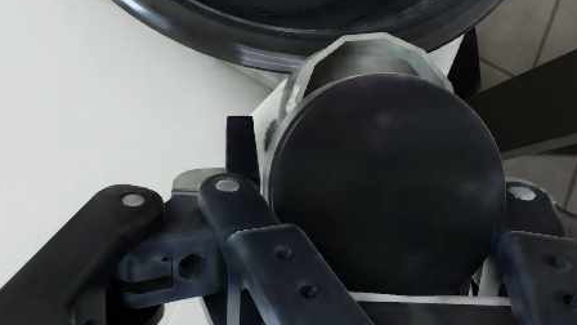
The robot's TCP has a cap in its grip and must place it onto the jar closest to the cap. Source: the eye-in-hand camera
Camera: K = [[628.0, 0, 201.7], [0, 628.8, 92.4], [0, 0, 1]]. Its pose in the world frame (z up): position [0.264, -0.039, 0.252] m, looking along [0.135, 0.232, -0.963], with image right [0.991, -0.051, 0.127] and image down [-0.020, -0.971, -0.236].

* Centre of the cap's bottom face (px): x=372, y=184
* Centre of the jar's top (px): x=379, y=113
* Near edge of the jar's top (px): x=302, y=142
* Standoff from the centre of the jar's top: 9.1 mm
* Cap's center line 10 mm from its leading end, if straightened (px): x=392, y=179
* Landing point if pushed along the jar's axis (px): x=355, y=188
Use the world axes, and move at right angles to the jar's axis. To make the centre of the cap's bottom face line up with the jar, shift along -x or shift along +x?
+x
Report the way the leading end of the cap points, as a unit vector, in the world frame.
[0.13, 0.23, -0.96]
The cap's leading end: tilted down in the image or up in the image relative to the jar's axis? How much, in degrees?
Up, 10°
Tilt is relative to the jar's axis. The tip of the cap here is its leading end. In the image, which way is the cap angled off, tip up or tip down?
Tip up
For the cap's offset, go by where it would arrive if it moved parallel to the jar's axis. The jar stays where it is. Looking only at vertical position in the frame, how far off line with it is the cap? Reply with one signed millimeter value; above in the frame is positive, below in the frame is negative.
-13.3 mm
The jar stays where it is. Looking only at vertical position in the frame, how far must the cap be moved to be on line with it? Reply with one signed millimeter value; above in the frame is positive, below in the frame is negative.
+13.3 mm
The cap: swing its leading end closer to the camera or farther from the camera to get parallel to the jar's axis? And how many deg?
Closer, 11°
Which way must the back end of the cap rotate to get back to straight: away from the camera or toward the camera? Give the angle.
Away from the camera, 11°
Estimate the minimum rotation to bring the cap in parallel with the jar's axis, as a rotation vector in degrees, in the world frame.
[-14, 7, 0]
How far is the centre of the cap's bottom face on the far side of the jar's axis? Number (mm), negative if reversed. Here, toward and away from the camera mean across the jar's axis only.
-12.1
